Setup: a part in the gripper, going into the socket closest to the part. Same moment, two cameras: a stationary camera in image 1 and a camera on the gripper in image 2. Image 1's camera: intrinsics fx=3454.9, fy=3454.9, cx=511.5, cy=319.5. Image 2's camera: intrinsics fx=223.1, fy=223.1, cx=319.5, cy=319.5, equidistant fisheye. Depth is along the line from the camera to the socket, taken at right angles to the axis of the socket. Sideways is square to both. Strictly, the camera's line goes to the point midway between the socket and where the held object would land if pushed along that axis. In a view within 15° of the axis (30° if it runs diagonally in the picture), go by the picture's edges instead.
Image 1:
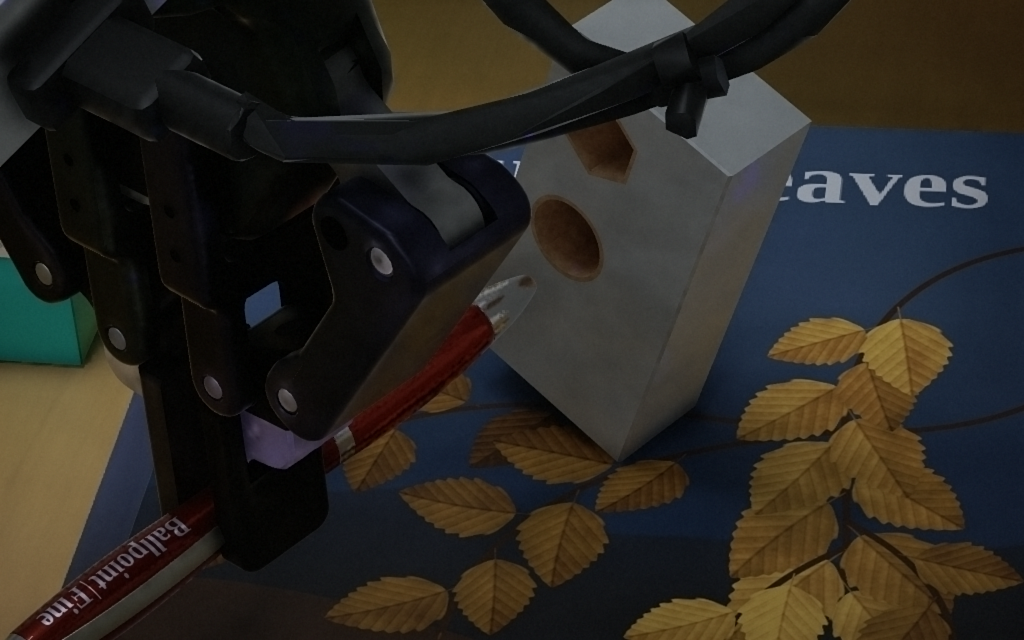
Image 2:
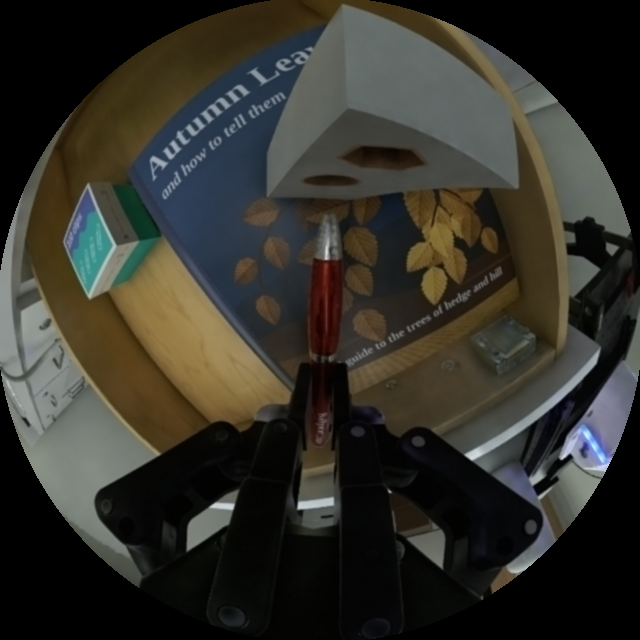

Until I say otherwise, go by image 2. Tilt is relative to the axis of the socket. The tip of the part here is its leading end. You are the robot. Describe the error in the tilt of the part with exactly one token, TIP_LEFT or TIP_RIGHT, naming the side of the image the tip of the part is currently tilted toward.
TIP_RIGHT
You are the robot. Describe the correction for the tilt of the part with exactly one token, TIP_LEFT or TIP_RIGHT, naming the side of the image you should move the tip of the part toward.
TIP_LEFT
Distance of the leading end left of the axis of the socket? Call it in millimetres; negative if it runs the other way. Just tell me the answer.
+0.4
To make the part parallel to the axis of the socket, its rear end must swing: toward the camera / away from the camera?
Toward
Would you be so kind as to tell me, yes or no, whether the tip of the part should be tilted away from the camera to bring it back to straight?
Yes
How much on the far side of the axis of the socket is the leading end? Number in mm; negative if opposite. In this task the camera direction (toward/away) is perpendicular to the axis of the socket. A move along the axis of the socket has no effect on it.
+4.6
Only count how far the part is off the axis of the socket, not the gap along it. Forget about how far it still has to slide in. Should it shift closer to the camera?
Yes
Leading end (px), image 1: (530, 282)
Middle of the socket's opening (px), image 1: (566, 238)
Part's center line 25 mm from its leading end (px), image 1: (439, 350)
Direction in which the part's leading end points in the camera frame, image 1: [0.69, -0.52, 0.50]
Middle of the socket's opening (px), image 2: (331, 181)
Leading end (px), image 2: (329, 213)
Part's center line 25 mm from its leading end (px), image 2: (326, 283)
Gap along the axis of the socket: 10.4 mm
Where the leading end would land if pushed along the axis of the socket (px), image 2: (329, 183)
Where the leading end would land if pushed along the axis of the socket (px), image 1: (566, 257)
